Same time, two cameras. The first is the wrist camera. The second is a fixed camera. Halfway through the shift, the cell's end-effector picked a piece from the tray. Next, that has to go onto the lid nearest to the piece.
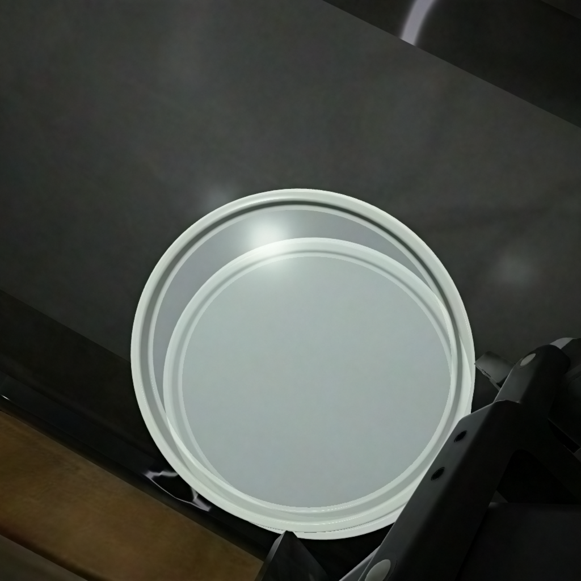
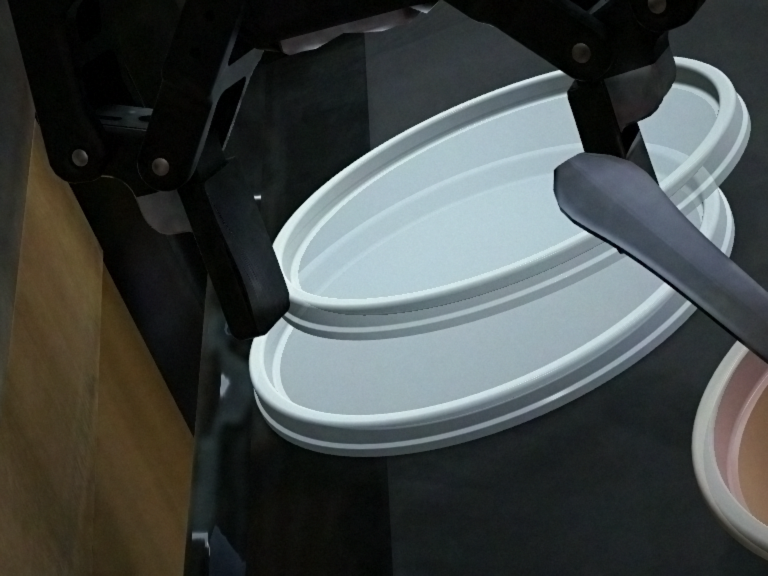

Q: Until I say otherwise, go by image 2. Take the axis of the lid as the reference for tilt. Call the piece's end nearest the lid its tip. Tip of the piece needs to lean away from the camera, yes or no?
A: Yes

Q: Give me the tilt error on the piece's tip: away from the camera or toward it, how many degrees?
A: Toward the camera, 4°

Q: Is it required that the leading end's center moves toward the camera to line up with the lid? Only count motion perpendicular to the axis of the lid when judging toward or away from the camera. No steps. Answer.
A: yes

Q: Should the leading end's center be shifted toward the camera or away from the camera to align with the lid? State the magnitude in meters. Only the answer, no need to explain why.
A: toward, 0.011 m

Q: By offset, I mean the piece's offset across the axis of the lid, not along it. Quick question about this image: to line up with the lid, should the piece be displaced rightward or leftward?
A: It should be displaced leftward.

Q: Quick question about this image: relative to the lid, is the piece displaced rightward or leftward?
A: It's displaced rightward.

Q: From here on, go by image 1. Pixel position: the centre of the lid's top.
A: (310, 396)

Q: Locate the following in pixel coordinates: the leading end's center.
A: (294, 360)

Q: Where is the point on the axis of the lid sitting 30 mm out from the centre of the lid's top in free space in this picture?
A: (304, 431)

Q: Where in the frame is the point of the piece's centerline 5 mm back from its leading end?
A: (291, 363)

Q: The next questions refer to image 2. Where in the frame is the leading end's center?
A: (508, 203)

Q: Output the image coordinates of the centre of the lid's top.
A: (478, 272)

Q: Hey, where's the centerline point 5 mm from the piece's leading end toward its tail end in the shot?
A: (500, 185)

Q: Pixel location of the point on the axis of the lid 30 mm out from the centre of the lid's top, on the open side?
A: (431, 165)

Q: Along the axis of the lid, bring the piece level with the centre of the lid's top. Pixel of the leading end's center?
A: (520, 232)

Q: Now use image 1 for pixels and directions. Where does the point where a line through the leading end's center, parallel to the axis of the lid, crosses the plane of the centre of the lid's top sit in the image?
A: (296, 354)

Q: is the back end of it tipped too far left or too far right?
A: left

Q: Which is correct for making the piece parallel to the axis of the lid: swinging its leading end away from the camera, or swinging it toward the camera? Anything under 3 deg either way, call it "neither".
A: neither
